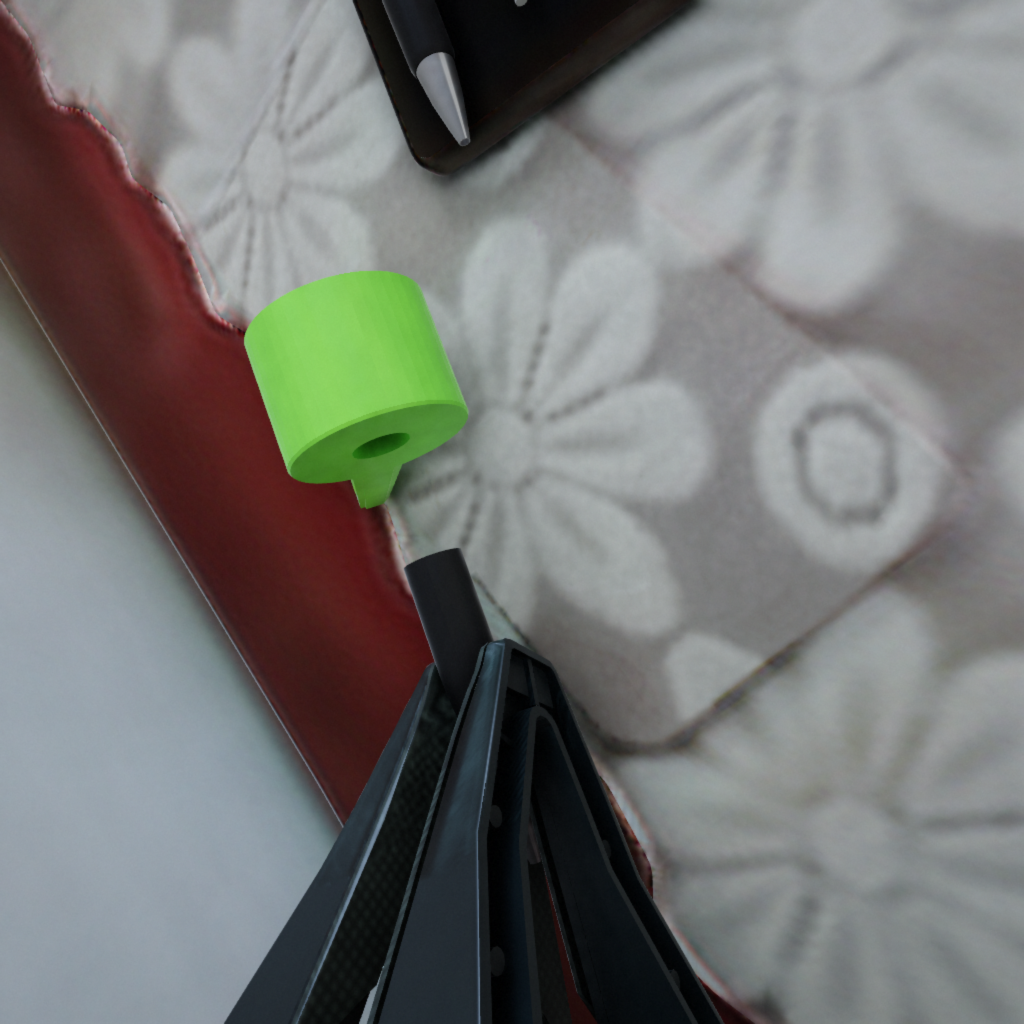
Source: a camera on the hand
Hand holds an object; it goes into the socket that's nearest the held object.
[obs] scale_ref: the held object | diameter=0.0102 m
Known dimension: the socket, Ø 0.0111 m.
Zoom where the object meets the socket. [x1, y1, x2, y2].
[250, 340, 660, 750]
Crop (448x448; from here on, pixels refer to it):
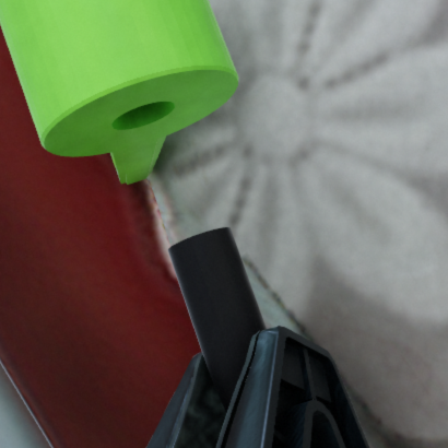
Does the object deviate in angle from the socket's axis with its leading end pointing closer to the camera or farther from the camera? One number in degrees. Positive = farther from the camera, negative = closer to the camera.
+1.4
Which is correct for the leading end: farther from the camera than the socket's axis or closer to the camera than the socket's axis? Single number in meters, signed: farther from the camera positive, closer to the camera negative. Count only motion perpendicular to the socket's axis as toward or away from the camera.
-0.0089
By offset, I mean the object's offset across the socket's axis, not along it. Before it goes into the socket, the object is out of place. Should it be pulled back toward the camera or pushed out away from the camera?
Pushed out
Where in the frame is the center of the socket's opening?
(143, 115)
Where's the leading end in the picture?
(199, 239)
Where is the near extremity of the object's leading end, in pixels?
(197, 234)
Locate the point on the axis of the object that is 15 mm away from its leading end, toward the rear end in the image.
(231, 332)
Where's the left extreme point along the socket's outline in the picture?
(111, 127)
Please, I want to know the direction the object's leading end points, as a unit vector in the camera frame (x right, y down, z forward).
[-0.34, -0.92, 0.18]
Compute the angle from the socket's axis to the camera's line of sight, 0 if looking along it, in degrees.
73.1°
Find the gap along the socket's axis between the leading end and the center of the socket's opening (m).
0.0242 m
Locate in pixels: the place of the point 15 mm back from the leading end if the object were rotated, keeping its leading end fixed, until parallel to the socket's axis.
(233, 332)
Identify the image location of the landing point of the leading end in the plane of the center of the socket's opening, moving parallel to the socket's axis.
(147, 97)
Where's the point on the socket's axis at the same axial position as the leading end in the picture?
(192, 250)
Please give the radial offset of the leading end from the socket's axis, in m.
0.0091 m
